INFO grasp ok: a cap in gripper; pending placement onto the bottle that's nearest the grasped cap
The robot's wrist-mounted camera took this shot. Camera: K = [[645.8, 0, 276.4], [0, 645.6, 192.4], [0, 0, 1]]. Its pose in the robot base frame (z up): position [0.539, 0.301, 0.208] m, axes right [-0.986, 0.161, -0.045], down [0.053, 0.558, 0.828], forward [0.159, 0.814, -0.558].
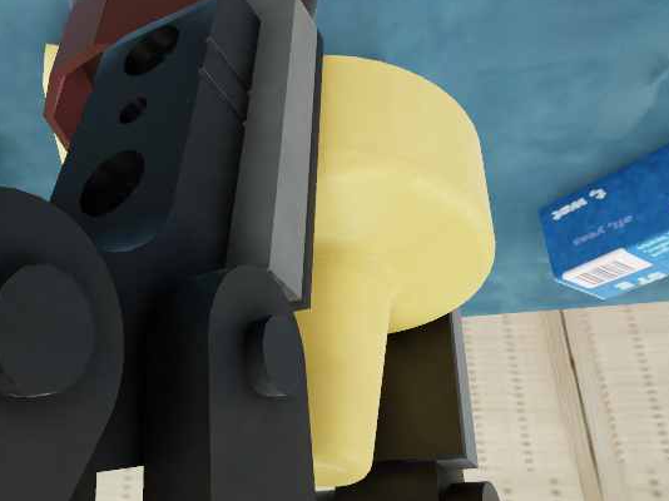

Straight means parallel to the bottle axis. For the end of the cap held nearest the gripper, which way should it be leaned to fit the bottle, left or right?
right

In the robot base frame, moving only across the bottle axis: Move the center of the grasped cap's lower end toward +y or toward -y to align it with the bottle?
-y

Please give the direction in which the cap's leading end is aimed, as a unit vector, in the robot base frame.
[-0.02, 0.06, -1.00]

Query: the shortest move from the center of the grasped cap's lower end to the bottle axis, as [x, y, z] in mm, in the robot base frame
[22.8, -2.7, 0.0]

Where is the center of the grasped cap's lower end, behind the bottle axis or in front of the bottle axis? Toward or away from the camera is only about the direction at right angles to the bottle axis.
In front

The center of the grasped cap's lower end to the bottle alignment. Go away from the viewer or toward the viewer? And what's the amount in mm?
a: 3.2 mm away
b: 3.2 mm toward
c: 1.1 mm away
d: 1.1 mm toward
a

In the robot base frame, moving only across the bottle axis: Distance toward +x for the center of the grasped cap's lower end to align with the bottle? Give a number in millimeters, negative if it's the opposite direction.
22.8

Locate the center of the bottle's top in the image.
(167, 129)

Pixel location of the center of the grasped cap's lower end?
(325, 168)

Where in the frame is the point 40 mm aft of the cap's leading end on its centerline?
(314, 477)

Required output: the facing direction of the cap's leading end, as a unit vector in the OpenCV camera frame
[0.07, -0.79, 0.60]

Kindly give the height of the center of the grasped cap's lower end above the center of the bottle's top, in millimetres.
6.8 mm

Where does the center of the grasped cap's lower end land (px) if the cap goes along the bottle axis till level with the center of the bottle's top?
(325, 130)

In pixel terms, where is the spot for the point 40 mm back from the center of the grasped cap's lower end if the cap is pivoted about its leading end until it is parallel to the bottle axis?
(324, 482)
